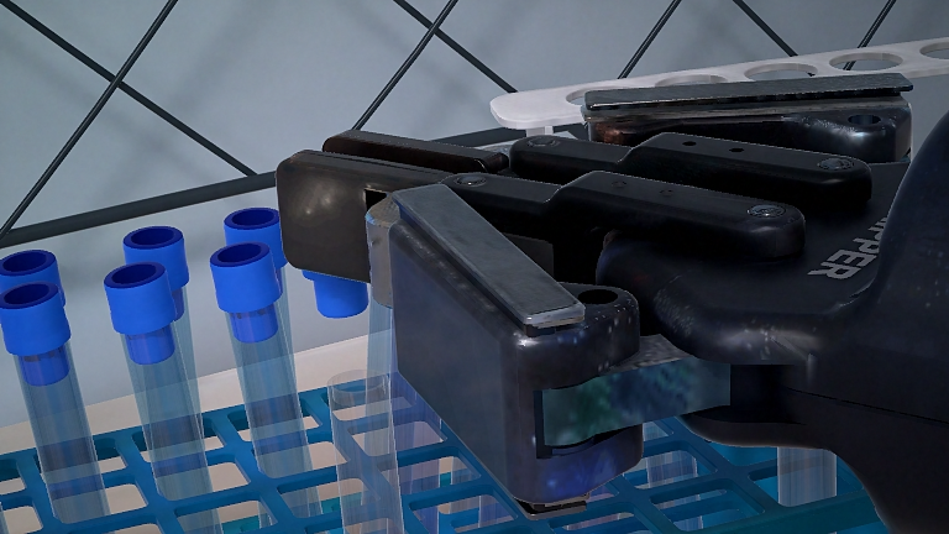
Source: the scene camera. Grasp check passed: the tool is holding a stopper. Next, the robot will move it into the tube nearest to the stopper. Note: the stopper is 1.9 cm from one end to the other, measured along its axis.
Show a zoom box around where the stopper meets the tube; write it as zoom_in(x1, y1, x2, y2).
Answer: zoom_in(250, 240, 410, 400)
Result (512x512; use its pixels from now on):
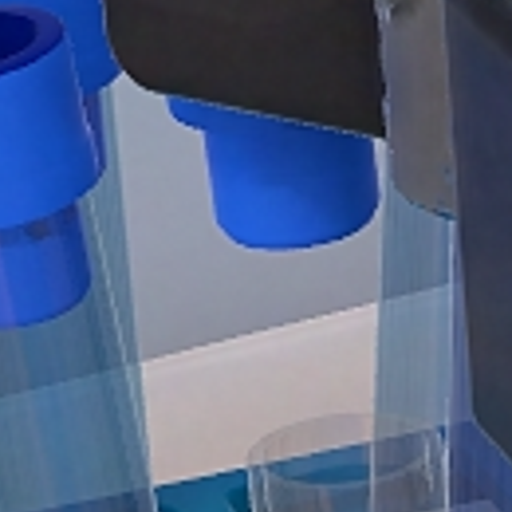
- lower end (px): (300, 222)
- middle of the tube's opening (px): (344, 451)
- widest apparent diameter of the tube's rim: 167 px
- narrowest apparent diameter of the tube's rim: 64 px
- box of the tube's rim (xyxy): [261, 418, 427, 484]
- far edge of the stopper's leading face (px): (297, 193)
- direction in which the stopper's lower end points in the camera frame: [0.11, 0.93, 0.34]
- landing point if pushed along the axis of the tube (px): (320, 417)
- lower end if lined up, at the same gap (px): (324, 254)
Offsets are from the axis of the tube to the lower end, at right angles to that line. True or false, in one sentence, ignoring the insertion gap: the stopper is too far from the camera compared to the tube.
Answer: True, it is too far from the camera.
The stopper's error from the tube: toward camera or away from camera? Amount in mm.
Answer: Away from camera, 5.7 mm.
